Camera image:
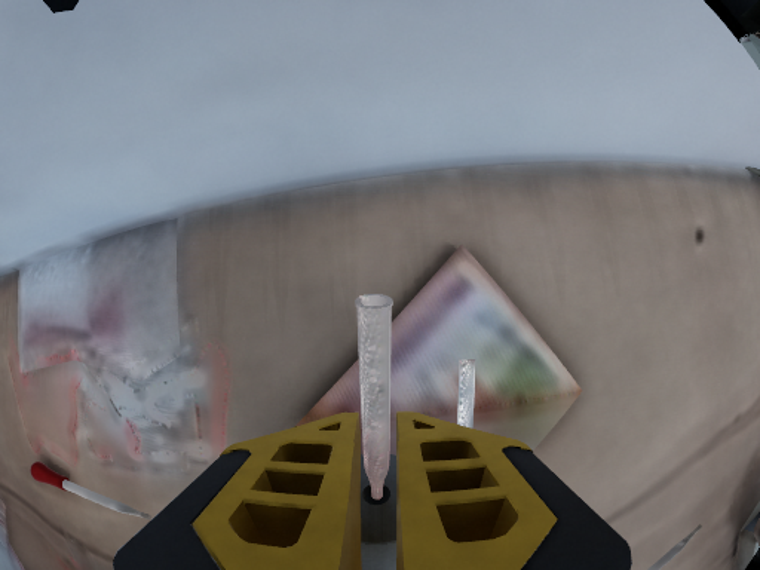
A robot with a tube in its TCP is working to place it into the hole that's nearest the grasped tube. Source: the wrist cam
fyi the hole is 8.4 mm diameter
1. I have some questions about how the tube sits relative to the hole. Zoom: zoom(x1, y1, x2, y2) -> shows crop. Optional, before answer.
zoom(320, 420, 470, 570)
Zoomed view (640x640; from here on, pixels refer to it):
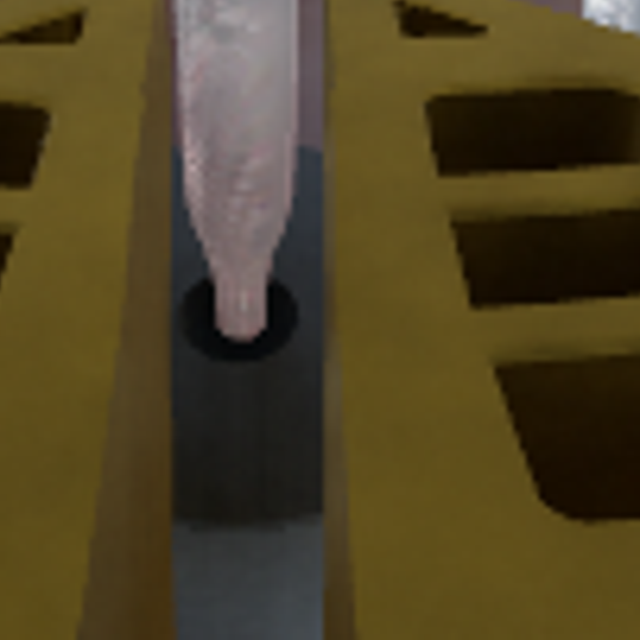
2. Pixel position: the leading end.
[241, 319]
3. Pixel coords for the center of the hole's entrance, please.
[238, 315]
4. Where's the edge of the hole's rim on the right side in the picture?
[299, 314]
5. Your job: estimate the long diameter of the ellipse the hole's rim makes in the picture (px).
121
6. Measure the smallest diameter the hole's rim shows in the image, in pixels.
92
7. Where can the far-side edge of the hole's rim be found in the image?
[237, 269]
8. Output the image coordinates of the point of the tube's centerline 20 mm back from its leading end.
[238, 133]
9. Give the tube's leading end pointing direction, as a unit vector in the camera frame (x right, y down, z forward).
[0.00, 0.94, 0.35]
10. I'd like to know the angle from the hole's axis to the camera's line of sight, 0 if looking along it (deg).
35.0
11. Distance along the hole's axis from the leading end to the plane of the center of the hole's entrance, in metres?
0.0025 m
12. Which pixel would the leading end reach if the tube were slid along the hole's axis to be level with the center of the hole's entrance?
[241, 339]
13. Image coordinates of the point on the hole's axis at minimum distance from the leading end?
[238, 295]
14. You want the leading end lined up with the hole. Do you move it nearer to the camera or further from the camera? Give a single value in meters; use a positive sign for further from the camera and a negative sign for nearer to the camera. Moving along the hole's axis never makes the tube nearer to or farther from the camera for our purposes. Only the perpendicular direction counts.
0.0022
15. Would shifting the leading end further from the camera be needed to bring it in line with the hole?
yes
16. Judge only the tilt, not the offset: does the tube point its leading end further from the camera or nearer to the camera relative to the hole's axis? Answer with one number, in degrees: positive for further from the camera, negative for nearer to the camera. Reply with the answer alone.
-0.4
